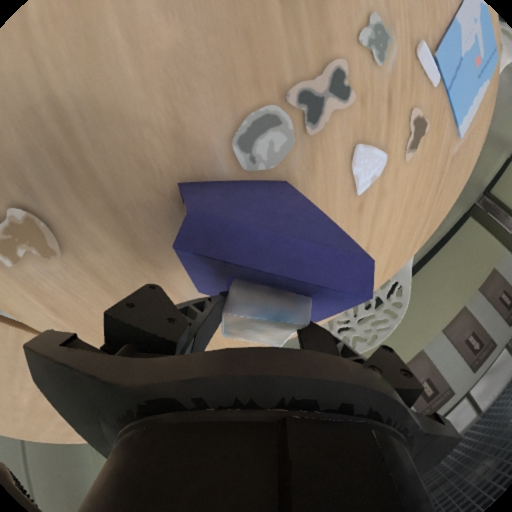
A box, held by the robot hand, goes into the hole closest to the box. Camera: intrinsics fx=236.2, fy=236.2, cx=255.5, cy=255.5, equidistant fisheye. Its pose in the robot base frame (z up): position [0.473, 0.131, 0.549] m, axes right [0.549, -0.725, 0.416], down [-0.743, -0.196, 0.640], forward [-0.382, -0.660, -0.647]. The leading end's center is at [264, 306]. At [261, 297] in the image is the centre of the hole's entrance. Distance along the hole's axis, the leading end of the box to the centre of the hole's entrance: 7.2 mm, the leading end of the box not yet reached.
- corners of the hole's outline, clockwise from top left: [224, 273], [309, 295], [287, 312], [227, 297]
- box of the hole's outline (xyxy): [224, 273, 309, 312]
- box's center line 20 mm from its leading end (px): [258, 332]
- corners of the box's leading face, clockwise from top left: [233, 275], [312, 296], [287, 328], [228, 313]
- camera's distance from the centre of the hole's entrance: 17.6 cm
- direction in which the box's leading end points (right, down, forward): [0.22, -0.77, 0.60]
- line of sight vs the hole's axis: 76°
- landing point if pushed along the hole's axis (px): [266, 297]
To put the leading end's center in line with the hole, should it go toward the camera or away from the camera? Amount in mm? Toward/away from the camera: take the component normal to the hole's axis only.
Hard to tell from this view: probably between 8 mm toward and 5 mm away. I'd look again from closer, or from another side.
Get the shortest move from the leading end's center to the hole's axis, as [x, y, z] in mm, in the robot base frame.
[-3.2, 1.0, -3.2]
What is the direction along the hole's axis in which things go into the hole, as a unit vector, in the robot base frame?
[0.64, -0.26, -0.72]
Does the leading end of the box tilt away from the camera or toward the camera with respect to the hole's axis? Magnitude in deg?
away, 13°
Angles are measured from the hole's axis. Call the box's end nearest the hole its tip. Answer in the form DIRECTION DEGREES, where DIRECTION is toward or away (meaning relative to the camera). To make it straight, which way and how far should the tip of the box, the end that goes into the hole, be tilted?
toward 13
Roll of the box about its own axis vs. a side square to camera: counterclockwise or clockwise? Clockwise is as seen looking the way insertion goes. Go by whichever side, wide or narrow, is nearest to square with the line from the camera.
clockwise
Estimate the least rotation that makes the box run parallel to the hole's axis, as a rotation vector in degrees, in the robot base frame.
[5, -10, 8]
